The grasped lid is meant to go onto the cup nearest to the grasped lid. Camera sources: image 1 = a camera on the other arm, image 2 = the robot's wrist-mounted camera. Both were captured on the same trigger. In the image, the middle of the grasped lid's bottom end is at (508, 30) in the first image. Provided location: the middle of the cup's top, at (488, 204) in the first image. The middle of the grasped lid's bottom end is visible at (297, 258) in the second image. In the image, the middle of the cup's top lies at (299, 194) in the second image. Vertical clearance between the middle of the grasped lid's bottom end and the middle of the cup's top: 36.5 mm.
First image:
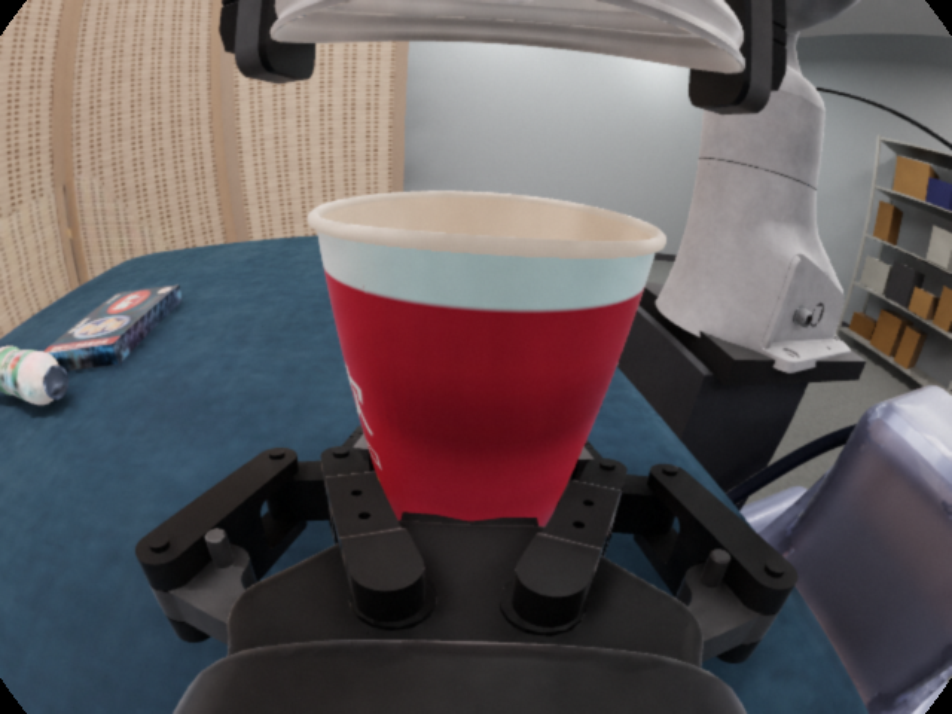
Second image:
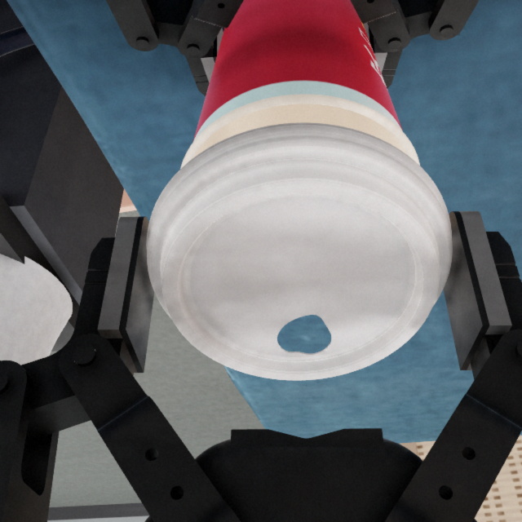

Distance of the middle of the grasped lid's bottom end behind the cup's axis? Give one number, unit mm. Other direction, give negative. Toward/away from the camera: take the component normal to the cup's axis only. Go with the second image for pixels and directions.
-14.4
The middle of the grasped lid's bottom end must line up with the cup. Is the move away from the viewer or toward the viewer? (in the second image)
Away
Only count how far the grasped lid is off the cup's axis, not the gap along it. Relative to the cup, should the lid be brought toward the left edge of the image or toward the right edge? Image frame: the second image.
It should be brought toward the right edge.
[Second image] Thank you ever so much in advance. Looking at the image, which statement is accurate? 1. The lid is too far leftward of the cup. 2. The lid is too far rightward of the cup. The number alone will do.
1
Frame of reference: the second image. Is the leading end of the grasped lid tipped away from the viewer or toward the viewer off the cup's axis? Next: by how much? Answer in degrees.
Away, 13°
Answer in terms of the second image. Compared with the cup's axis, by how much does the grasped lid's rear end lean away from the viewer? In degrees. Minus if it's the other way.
-13
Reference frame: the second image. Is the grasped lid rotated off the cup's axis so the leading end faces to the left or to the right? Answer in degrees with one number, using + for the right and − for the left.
-1
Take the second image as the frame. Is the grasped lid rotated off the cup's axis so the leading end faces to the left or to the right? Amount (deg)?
Left, 1°
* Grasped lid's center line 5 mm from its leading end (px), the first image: (510, 6)
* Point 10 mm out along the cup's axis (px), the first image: (490, 161)
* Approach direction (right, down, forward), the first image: [-0.05, 0.88, 0.47]
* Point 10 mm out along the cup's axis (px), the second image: (299, 218)
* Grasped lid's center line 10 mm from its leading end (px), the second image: (298, 283)
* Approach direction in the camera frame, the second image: [0.01, -0.81, 0.58]
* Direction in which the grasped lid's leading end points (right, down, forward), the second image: [0.01, -0.65, 0.76]
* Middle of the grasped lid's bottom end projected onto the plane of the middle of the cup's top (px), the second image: (294, 163)
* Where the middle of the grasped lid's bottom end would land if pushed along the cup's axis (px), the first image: (498, 213)
